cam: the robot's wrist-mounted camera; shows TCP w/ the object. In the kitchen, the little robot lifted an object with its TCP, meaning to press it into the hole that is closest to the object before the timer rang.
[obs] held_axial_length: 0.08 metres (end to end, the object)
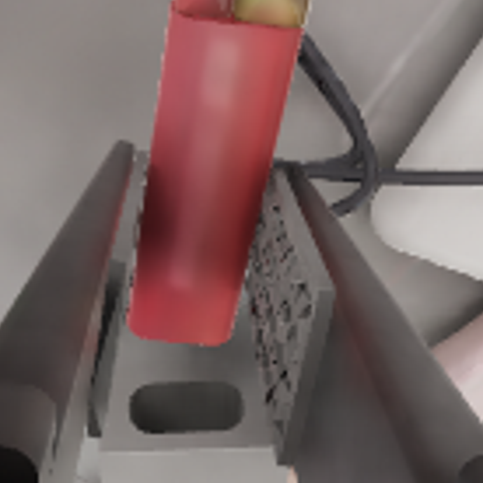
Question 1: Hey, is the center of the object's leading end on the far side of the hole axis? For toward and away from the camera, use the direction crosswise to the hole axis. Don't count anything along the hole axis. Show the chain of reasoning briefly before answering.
Leading end at (179, 327), hole at (186, 406)
Gap along the axis ≈ 16.8 mm
Pushed straight in, it lands at (180, 386)
Its miss has a component of 19.6 px away from the camera
Scale that way ≈ 3.64 px/mm
Offset = 19.6 / 3.64 = 5.4 mm
=> yes
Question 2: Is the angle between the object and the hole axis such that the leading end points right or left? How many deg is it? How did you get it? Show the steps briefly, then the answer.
Leading end at (179, 327)
50 mm back along its center line: (220, 101)
If it were straight, that would be at (172, 99)
The difference has a component of 48.0 px right
At about 6.04 px/mm, that's 48.0 / 6.04 = 7.9 mm
Its rear end leans asin(7.9 / 50) = 9° that way, so its leading end points left
=> left, 9°
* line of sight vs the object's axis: 48°
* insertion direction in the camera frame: [0.03, 0.86, 0.52]
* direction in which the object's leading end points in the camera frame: [-0.13, 0.85, 0.51]
